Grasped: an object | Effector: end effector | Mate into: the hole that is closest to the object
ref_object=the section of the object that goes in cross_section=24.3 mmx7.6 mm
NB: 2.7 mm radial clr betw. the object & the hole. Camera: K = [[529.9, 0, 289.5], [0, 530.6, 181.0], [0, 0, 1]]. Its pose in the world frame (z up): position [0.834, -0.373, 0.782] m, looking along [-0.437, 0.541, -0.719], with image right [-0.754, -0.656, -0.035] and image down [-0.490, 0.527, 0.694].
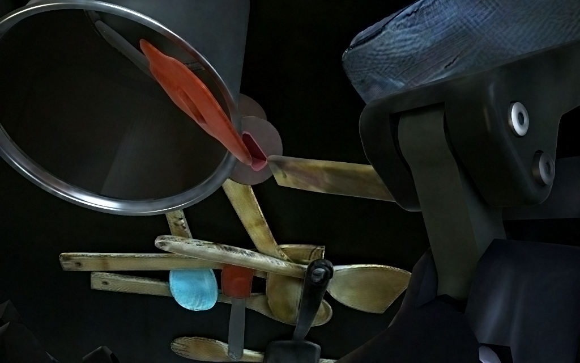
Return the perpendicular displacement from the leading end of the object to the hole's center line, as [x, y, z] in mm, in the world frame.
[15.3, -3.6, -3.3]
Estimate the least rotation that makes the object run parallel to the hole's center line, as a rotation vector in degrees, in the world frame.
[-4, -1, -1]
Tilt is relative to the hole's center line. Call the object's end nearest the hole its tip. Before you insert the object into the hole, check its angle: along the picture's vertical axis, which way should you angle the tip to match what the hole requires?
Up
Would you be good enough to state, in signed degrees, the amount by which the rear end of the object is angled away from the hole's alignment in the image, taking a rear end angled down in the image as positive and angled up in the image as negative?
-5°
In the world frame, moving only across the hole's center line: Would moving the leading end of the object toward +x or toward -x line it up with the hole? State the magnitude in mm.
15.3 mm +x
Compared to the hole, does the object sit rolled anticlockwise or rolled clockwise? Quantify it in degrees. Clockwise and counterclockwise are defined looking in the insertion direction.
11° clockwise
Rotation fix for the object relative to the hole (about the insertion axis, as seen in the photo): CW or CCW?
CCW
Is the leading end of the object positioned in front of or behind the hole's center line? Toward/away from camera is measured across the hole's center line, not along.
Behind
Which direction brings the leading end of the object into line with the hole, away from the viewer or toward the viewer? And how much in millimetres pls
13.5 mm toward
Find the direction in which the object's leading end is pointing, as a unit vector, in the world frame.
[-0.04, 0.73, -0.68]
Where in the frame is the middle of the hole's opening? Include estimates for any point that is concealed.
(251, 151)
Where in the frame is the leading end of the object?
(274, 170)
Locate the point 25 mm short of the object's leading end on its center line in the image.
(289, 171)
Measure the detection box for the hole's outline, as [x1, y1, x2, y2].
[235, 133, 266, 168]
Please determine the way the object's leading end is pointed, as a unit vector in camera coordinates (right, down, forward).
[-0.43, -0.07, 0.90]
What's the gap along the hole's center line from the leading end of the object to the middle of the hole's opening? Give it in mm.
22.4 mm
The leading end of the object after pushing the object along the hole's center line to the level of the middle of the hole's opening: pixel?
(263, 166)
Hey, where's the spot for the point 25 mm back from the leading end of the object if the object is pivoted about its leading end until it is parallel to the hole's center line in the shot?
(289, 174)
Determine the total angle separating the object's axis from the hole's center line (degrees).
5
